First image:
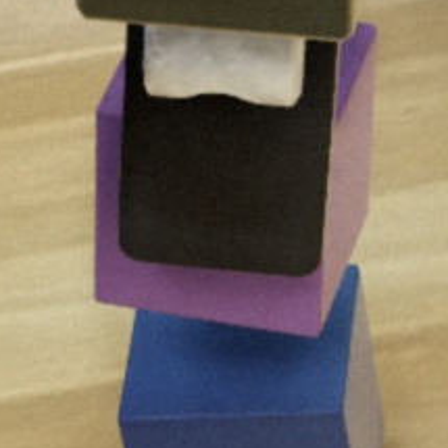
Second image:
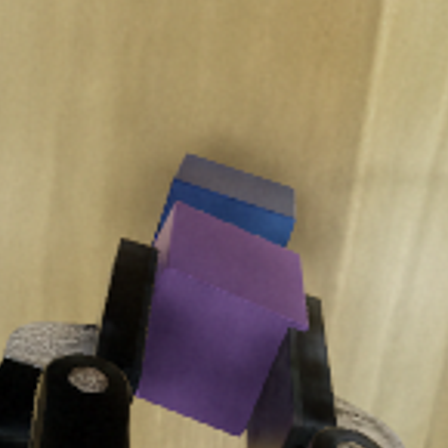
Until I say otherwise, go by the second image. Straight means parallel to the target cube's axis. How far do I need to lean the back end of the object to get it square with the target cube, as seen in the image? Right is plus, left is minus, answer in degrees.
-5.0°
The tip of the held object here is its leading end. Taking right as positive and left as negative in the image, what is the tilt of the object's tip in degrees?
-5.0°
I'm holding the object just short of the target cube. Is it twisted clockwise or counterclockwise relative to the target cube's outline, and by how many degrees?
Clockwise, 7.8 degrees.
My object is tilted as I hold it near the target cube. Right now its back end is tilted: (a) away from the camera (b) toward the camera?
a
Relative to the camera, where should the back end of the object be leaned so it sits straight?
Toward the camera
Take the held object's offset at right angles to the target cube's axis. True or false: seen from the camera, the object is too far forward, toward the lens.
False
